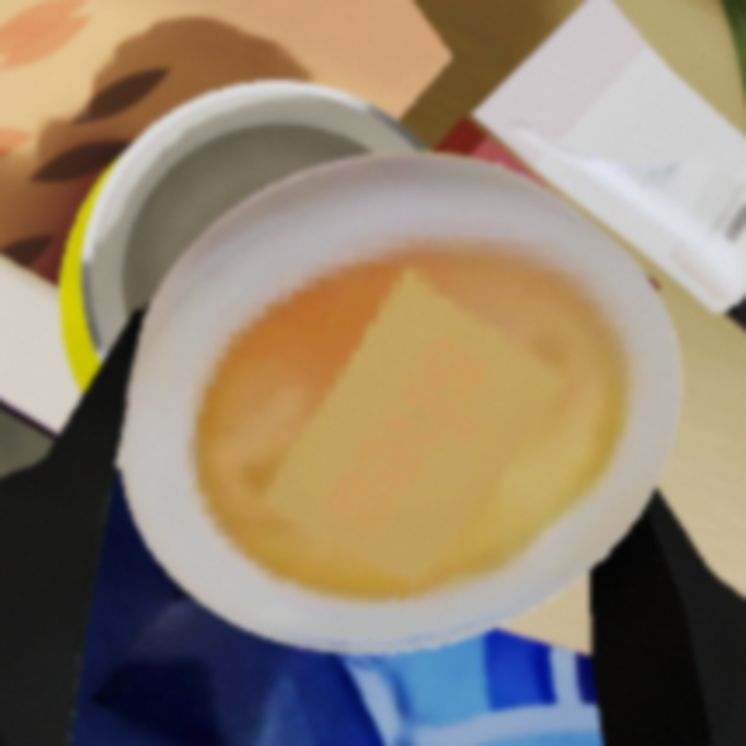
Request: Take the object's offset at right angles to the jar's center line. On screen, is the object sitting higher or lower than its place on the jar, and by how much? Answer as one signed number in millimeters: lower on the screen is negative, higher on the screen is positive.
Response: -16.9 mm
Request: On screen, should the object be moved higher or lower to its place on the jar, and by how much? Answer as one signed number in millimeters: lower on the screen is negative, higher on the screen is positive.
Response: +16.9 mm
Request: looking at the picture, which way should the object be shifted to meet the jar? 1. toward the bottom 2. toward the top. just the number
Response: 2
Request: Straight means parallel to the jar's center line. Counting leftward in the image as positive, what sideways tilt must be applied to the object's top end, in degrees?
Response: 5.6°
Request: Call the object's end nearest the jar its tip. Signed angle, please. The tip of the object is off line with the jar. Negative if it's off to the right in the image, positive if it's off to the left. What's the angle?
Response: 5.6°
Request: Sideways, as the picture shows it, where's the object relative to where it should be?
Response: Too far right
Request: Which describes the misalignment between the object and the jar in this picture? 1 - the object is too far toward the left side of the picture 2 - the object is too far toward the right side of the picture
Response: 2
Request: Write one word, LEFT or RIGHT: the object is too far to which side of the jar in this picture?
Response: RIGHT
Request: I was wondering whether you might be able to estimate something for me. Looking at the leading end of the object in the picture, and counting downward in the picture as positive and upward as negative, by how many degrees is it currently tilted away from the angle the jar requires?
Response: -25.5°
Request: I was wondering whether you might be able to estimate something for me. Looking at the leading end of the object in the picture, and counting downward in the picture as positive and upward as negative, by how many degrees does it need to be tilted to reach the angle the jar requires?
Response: +25.5°
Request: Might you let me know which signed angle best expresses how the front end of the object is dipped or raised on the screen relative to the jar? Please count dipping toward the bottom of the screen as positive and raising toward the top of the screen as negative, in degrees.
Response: -25.5°
